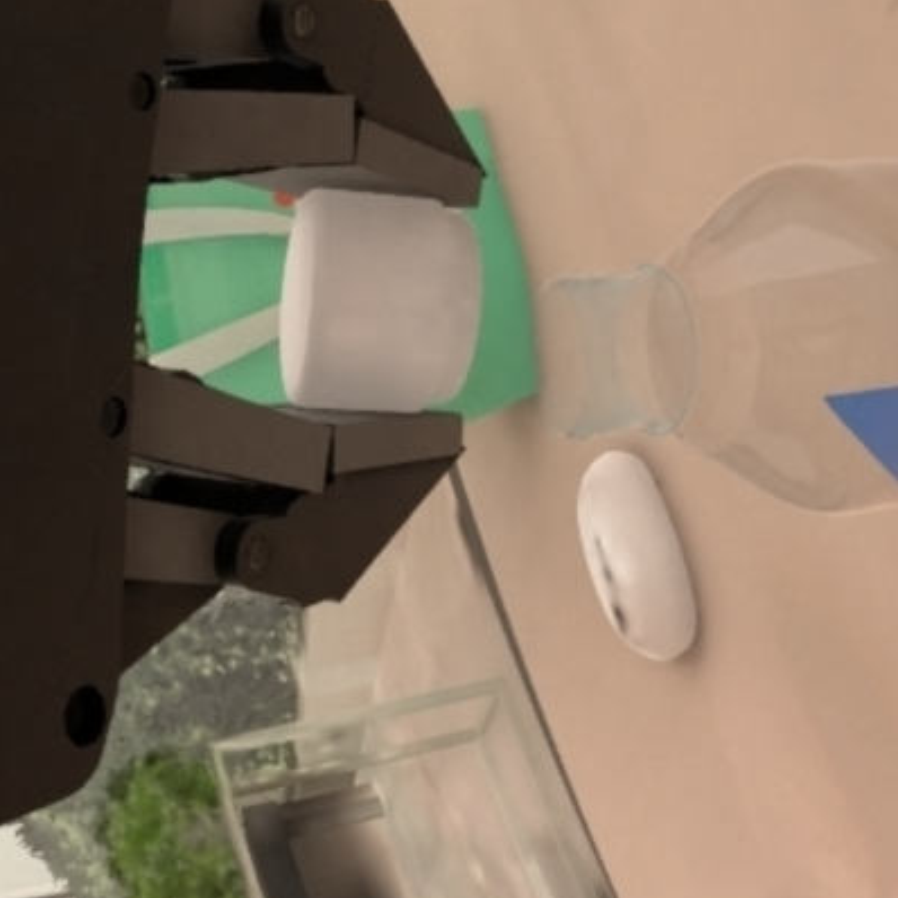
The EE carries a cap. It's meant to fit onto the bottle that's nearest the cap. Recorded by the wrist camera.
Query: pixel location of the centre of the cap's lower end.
(451, 307)
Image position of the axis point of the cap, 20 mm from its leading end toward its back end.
(324, 298)
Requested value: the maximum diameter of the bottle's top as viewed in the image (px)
166 px
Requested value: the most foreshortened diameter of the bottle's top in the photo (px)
66 px
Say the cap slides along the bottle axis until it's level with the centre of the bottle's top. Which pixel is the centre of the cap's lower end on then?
(560, 299)
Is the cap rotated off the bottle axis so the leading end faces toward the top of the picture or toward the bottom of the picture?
Down
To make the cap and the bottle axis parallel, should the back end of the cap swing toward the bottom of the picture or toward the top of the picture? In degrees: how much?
Down, 8 deg
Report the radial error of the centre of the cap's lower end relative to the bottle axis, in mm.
9.3 mm
